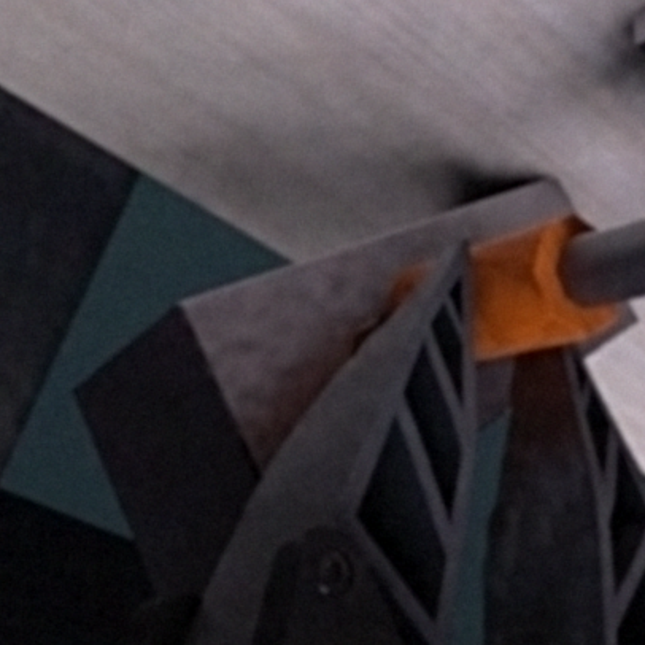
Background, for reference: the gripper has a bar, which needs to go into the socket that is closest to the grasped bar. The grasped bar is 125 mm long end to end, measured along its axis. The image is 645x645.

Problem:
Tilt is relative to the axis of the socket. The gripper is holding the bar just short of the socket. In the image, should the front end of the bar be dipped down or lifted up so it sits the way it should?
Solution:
down
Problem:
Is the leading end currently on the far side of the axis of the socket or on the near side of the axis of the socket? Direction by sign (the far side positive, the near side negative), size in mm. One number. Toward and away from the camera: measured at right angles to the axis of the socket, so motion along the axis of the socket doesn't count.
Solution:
9.1
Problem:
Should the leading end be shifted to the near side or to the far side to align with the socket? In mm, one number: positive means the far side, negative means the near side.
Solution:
-9.1
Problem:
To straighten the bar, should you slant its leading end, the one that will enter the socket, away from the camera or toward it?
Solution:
toward
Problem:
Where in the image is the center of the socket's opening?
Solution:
(395, 369)
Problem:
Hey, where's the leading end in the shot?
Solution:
(427, 315)
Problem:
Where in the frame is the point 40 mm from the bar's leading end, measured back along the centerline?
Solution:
(587, 272)
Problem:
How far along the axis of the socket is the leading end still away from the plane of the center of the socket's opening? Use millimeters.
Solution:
3.9 mm
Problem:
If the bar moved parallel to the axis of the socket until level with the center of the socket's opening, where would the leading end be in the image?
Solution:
(412, 324)
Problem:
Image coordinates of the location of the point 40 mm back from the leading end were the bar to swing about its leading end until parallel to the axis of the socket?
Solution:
(593, 211)
